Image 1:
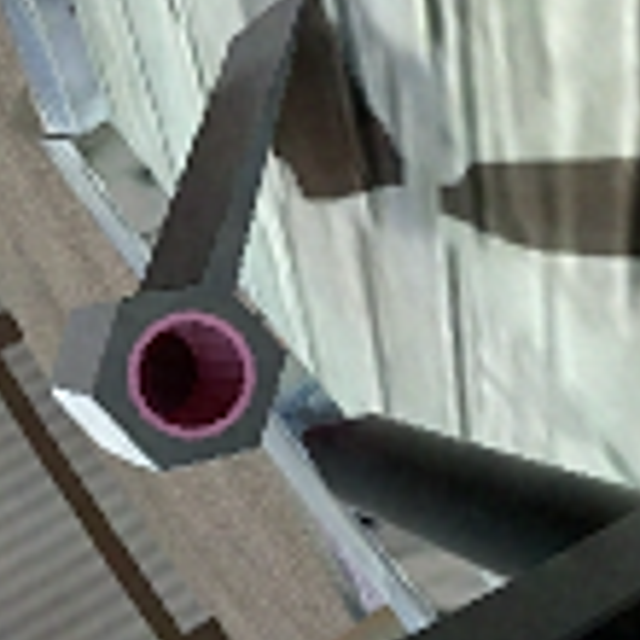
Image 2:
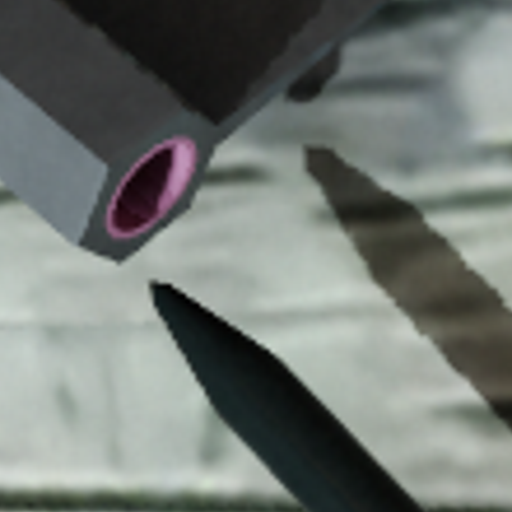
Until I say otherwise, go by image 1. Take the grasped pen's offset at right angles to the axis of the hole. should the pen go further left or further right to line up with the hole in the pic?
further left
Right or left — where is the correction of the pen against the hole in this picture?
Left
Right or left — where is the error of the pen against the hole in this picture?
Right
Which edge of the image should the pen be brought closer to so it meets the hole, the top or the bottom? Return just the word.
top
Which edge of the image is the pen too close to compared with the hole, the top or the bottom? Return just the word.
bottom
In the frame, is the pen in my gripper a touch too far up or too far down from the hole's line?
down
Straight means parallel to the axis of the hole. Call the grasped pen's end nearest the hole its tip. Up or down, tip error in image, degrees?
Up 5.1°
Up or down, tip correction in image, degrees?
Down 5.1°
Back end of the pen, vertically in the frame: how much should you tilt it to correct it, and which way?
5.1°, up
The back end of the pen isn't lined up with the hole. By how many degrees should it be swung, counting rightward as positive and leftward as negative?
-3.9°
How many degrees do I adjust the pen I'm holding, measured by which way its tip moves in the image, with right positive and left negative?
3.9°
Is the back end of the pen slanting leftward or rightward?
It slants rightward.
